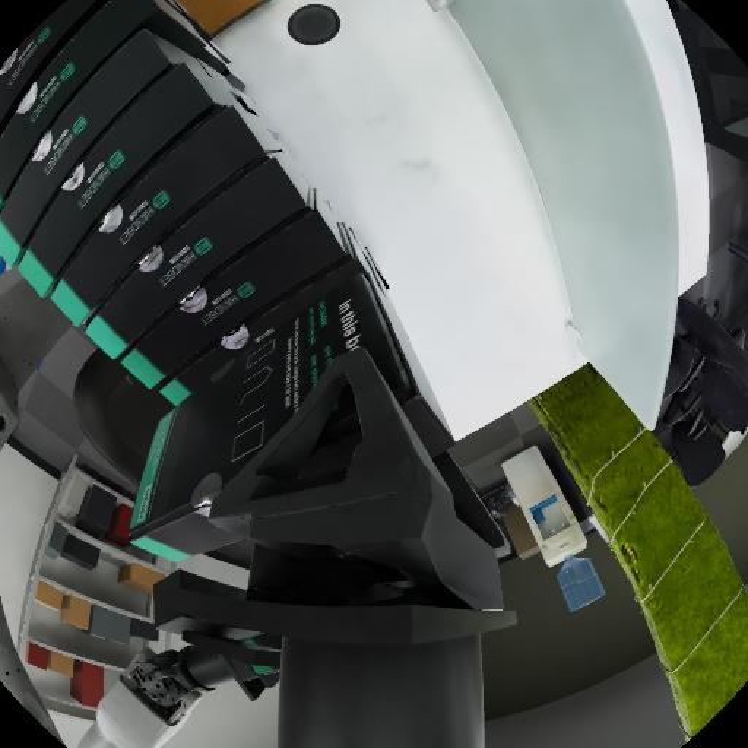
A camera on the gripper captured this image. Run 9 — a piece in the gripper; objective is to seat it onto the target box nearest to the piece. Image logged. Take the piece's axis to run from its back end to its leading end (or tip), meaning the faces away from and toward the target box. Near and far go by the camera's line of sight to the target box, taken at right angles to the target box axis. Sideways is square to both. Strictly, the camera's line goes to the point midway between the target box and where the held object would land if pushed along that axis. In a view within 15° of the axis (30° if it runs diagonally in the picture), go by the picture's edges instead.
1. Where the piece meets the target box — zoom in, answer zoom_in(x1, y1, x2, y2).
zoom_in(140, 130, 520, 510)
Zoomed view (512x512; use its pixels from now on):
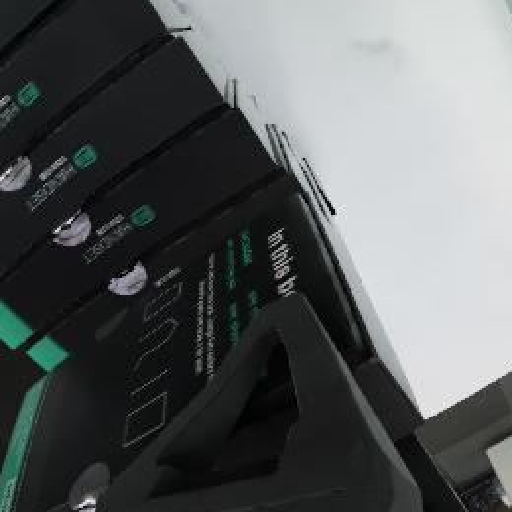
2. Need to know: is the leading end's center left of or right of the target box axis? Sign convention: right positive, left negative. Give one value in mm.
+7.3
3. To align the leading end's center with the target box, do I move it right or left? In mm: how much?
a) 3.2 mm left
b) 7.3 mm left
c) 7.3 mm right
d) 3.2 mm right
b
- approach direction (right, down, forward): [-0.17, -0.63, 0.76]
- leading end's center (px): [159, 326]
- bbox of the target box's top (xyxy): [30, 180, 322, 380]
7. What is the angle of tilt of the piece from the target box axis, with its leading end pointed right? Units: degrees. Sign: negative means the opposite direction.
-1
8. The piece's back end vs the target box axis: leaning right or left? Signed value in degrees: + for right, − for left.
+1
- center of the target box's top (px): [151, 293]
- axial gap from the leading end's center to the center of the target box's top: 25.5 mm
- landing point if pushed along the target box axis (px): [164, 298]
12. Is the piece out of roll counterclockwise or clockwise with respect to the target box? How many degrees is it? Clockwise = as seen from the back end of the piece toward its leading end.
3° counterclockwise
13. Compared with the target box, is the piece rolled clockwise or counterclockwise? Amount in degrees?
3° counterclockwise
